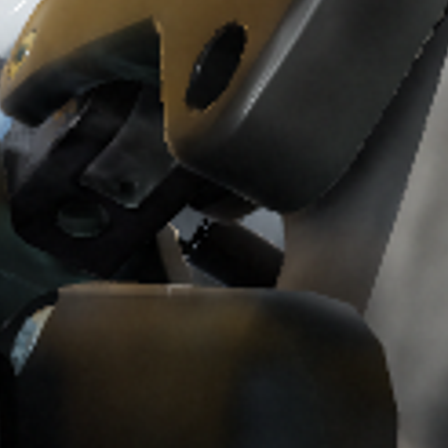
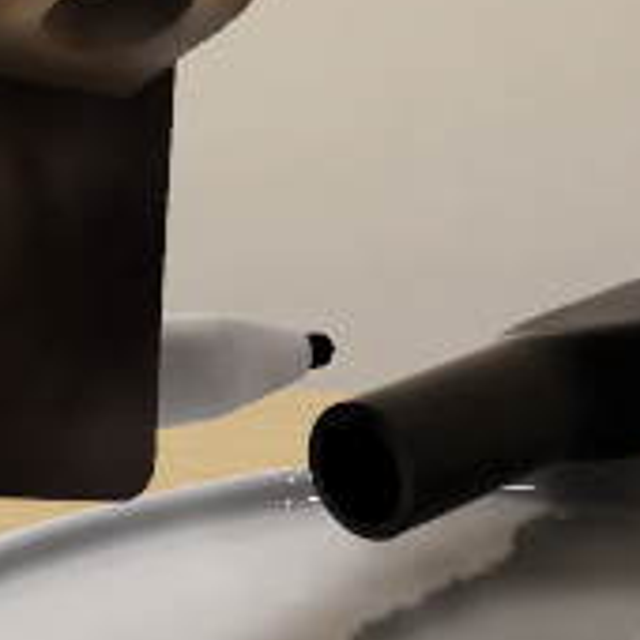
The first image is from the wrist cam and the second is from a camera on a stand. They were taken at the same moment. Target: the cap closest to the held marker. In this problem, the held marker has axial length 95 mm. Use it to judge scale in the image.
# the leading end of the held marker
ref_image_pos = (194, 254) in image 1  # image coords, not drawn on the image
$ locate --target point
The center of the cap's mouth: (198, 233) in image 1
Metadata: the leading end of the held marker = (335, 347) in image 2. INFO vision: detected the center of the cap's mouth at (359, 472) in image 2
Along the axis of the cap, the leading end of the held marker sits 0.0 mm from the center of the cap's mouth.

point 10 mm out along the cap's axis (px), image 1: (143, 200)
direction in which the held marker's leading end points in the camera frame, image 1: [0.86, 0.48, 0.17]
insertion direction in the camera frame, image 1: [0.86, 0.52, 0.03]
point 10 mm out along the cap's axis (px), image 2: (257, 515)
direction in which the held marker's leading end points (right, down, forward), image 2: [0.78, -0.05, 0.63]
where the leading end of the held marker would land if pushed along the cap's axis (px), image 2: (336, 347)
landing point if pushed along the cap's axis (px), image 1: (194, 254)
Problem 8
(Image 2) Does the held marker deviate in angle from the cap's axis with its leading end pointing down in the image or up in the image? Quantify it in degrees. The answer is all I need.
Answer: down, 8°
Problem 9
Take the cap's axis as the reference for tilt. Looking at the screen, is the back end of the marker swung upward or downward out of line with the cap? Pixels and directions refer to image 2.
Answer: upward
